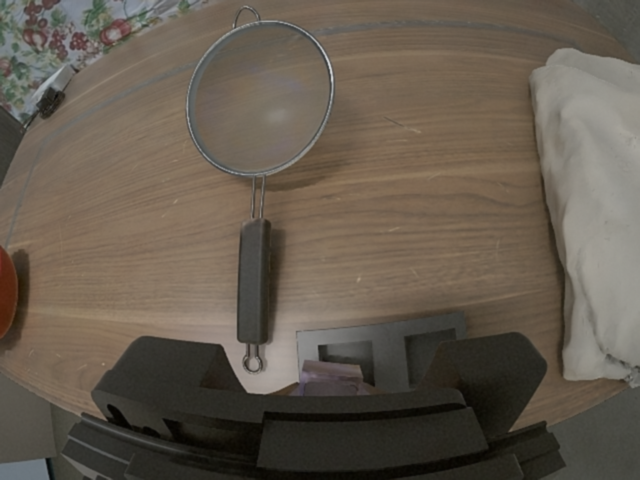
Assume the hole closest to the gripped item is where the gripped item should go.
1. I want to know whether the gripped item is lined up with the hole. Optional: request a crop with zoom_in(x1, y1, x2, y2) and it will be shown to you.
zoom_in(260, 300, 410, 450)
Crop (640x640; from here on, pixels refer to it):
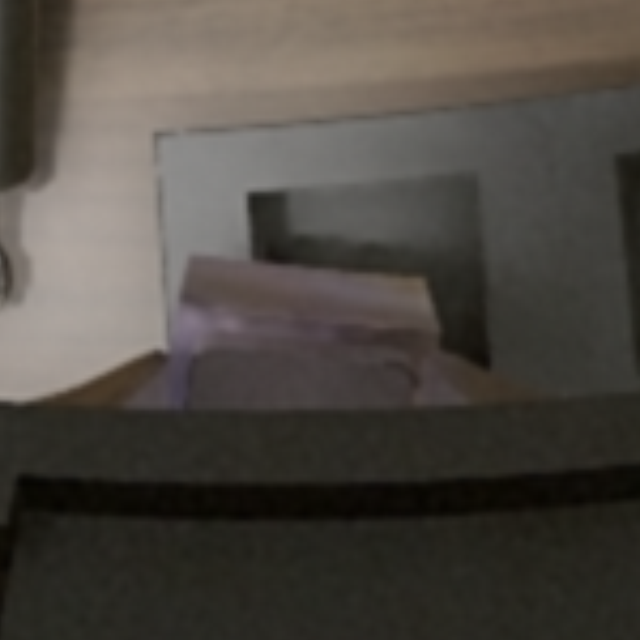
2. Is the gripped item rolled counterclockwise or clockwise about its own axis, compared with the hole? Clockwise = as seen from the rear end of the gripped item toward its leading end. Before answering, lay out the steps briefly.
Across its leading end, its midline runs from (175, 357) to (407, 381)
Matched to the hole, that would run from (175, 379) to (408, 359)
So it's rolled about 13° clockwise
Answer: Clockwise
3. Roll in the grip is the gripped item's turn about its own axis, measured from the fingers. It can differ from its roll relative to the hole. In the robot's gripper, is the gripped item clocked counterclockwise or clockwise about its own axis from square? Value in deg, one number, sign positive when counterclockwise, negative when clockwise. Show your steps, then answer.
Across its leading end, its midline runs from (175, 357) to (407, 381)
Square in the fingers, that would run from (174, 370) to (408, 368)
So it's rolled about 7° clockwise
Answer: -7
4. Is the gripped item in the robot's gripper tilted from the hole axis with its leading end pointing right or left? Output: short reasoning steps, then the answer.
Leading end at (291, 371)
10 mm back along its center line: (292, 402)
If it were straight, that would be at (281, 382)
The difference has a component of 9.6 px right
At about 7.74 px/mm, that's 9.6 / 7.74 = 1.2 mm
Its rear end leans asin(1.2 / 10) = 7° that way, so its leading end points left
Answer: Left
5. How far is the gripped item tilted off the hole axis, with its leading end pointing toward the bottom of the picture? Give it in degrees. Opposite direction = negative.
-16
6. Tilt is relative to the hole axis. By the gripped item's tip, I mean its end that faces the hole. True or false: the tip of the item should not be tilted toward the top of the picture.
True
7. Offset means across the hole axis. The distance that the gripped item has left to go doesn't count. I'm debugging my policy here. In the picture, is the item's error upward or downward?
Downward
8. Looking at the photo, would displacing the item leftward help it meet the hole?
No
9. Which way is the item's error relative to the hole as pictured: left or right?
Left
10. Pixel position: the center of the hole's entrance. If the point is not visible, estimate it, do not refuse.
(369, 295)
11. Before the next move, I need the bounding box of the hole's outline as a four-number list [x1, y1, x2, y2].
[246, 171, 495, 413]
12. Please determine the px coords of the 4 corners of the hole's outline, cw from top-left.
(246, 192), (475, 171), (495, 395), (262, 413)
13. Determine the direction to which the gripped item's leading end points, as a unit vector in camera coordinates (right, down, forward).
[0.02, 0.08, 1.00]
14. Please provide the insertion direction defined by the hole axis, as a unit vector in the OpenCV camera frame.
[0.15, 0.35, 0.93]
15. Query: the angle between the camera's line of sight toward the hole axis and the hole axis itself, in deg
6
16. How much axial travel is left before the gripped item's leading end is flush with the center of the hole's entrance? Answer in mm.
Unclear from nearly end-on: roughly 7 to 27 mm. A side view would help.
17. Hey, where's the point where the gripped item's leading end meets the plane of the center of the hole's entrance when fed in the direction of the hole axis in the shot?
(300, 361)
